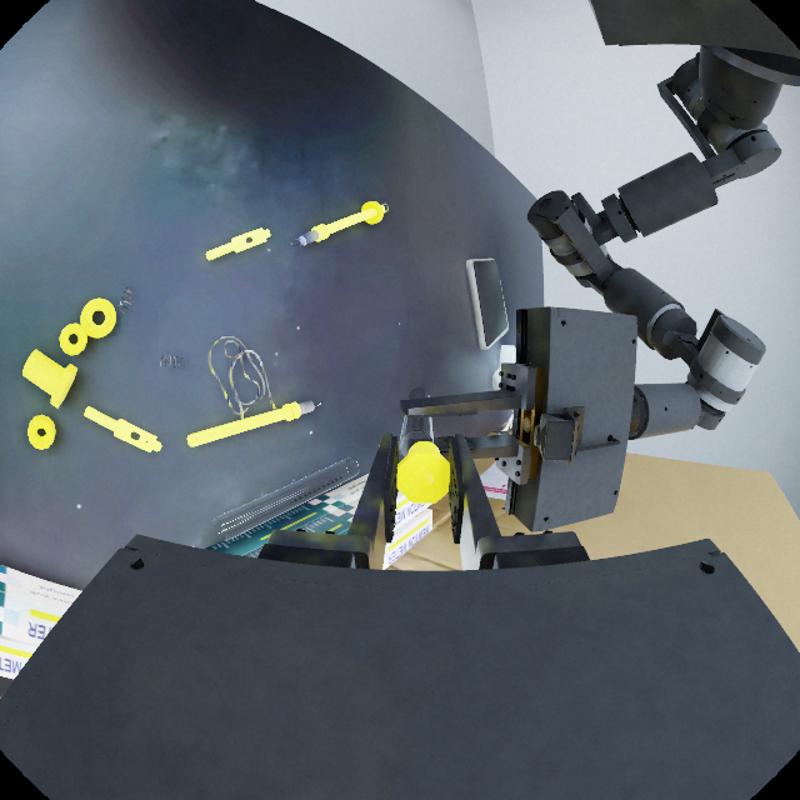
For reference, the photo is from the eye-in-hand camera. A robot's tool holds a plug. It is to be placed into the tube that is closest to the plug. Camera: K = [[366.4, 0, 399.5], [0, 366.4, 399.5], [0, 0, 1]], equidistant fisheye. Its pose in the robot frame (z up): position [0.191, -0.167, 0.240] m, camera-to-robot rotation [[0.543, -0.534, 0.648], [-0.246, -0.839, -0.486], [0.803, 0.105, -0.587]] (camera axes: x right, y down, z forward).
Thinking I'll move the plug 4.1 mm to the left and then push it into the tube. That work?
Yes. It's already straight, so go ahead.
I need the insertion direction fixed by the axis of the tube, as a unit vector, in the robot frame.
[0.77, -0.33, -0.55]
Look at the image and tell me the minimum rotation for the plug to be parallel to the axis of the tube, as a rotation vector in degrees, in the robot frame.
[-1, 0, -1]
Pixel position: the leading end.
[424, 456]
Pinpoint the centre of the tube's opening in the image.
[416, 447]
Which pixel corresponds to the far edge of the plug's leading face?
[423, 471]
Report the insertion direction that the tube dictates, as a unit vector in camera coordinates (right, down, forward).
[0.06, -0.19, 0.98]
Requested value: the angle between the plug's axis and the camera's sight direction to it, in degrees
20
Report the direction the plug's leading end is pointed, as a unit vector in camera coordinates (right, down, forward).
[0.06, -0.20, 0.98]
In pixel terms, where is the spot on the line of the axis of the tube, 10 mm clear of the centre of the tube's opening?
[415, 453]
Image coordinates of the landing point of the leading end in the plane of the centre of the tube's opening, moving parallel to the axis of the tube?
[424, 446]
